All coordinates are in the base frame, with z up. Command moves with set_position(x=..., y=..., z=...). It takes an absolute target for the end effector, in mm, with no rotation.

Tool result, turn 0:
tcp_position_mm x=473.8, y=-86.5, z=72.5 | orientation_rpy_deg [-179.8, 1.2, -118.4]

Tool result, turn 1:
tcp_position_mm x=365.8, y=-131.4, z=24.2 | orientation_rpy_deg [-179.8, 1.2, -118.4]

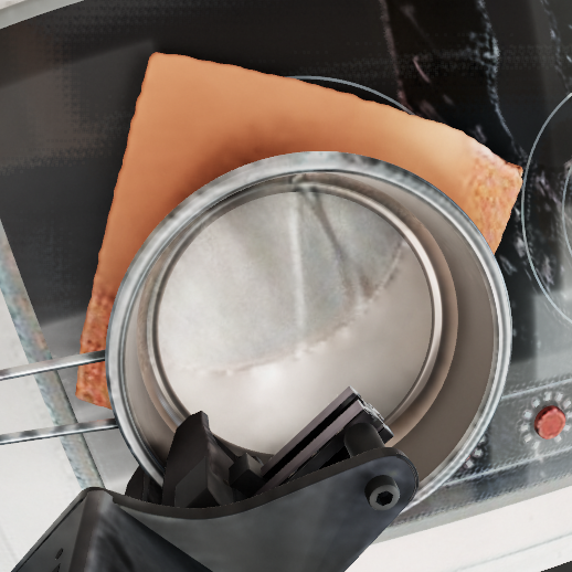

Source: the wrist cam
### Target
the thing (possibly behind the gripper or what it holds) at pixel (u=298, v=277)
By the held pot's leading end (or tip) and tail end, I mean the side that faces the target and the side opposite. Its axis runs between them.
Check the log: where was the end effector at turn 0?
x=473.8, y=-86.5, z=72.5
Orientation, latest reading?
[-179.8, 1.2, -118.4]
